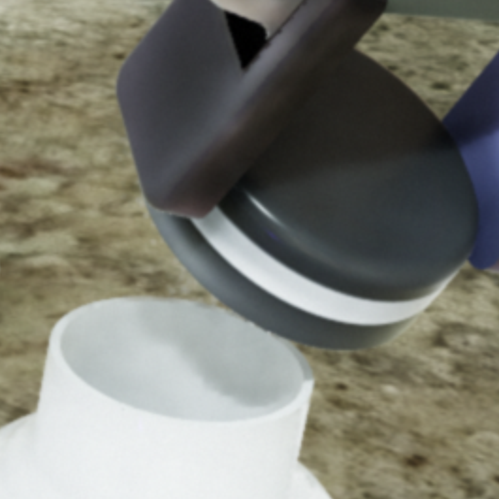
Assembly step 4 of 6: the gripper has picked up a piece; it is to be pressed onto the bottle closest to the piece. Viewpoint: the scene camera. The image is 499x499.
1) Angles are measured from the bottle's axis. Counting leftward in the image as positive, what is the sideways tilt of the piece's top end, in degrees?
-21°

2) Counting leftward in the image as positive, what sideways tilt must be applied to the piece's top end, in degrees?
21°

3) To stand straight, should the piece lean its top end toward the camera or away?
away

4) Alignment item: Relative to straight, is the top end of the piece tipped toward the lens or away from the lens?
The top end is tipped 18° toward the lens.

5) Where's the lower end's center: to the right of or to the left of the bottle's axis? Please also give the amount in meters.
Right, 0.0084 m

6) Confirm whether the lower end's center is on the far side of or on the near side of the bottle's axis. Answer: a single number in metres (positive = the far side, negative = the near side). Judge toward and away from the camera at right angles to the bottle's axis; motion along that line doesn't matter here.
+0.0104

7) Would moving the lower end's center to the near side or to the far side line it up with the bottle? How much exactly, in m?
Near side, 0.0104 m
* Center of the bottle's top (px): (182, 358)
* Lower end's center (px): (282, 217)
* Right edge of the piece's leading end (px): (423, 290)
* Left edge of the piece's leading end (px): (136, 140)
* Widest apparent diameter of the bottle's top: 268 px
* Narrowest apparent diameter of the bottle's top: 123 px
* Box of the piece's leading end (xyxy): [134, 91, 423, 353]
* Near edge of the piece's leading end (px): (244, 322)
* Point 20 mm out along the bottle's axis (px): (212, 205)
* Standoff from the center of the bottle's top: 0.0158 m
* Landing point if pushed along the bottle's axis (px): (258, 333)
